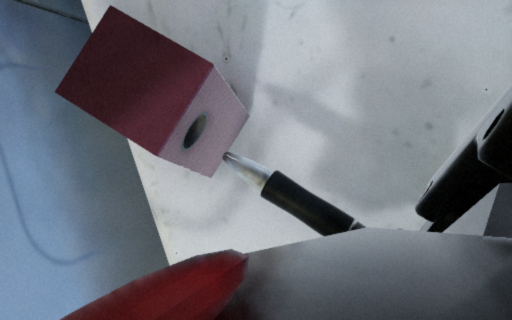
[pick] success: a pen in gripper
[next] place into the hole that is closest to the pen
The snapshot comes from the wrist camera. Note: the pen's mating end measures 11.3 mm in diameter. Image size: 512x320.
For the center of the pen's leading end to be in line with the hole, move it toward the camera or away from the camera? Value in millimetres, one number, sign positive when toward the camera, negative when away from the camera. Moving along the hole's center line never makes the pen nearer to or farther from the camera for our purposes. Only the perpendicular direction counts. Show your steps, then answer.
Leading end at (224, 154), hole at (195, 131)
Gap along the axis ≈ 11.3 mm
Pushed straight in, it lands at (198, 139)
Its miss has a component of 7.0 px away from the camera
Scale that way ≈ 0.88 px/mm
Offset = 7.0 / 0.88 = 8.0 mm
=> +8.0
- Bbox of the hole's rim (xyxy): [183, 114, 206, 148]
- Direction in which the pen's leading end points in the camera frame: [-0.84, -0.52, 0.18]
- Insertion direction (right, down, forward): [-0.84, -0.51, 0.19]
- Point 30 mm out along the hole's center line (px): (267, 175)
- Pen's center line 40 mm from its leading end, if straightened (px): (319, 213)
